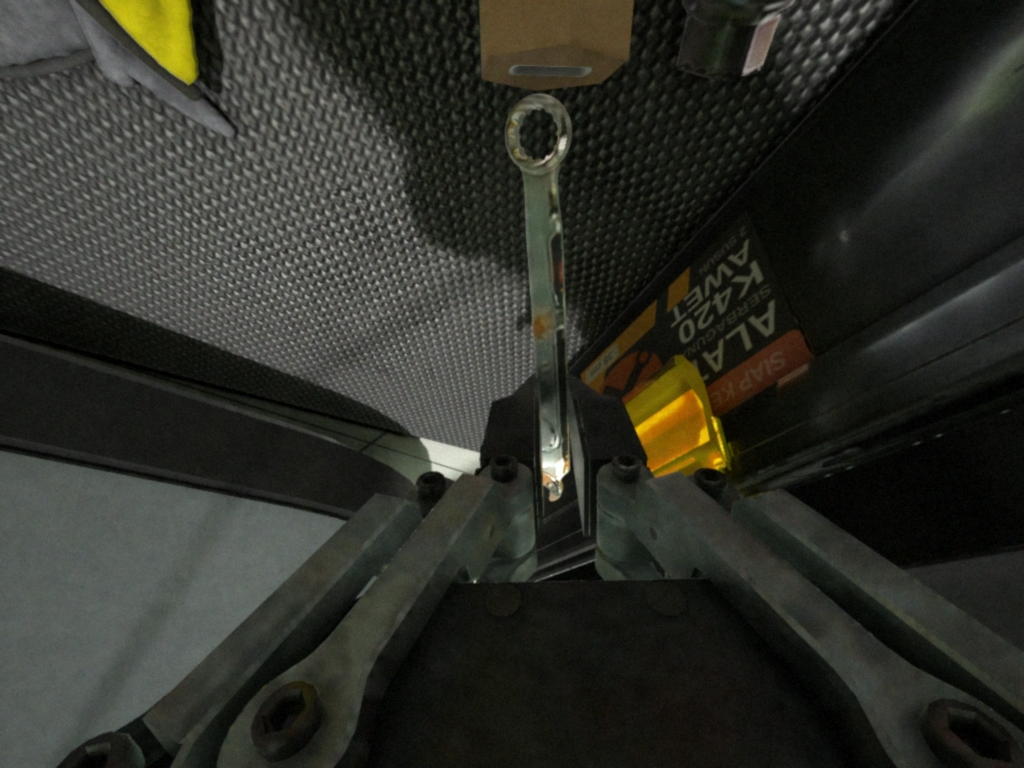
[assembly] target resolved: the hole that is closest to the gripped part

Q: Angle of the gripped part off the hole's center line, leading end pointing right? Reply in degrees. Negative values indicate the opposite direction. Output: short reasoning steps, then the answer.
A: Leading end at [536, 94]
50 mm back along its center line: [543, 304]
If it were straight, that would be at [533, 311]
The difference has a component of 10.3 px right
At about 3.53 px/mm, that's 10.3 / 3.53 = 2.9 mm
Its tail end leans asin(2.9 / 50) = 3° that way, so its leading end points left
Final answer: -3
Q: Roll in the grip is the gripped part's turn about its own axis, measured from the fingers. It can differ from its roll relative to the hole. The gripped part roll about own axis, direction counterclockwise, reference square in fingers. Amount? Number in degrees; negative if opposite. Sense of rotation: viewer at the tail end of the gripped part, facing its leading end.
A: 19
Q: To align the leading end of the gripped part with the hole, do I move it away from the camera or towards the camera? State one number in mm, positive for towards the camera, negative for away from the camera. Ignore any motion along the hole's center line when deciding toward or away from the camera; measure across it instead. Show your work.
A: Leading end at [536, 94], hole at [550, 71]
Gap along the axis ≈ 4.1 mm
Pushed straight in, it lands at [536, 71]
Its miss has a component of 0.3 px away from the camera
Scale that way ≈ 1.37 px/mm
Offset = 0.3 / 1.37 = 0.2 mm
Final answer: 0.2
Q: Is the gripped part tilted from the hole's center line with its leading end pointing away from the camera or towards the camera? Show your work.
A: If it were straight, the gripped part would be seen about 78° from end-on
It's seen about 85° from end-on
Its tail end leans 85 - 78 = 7° away from the camera, so its leading end points towards the camera
Final answer: towards
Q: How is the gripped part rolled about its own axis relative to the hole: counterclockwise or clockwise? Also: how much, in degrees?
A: 29 deg counterclockwise
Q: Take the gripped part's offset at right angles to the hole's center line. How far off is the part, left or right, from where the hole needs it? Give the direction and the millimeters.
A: 2.9 mm left
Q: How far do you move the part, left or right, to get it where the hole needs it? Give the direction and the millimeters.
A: 2.9 mm right
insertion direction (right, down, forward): [-0.01, -0.92, -0.40]
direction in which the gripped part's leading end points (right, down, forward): [-0.07, -0.86, -0.51]
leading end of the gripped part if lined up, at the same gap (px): [549, 93]
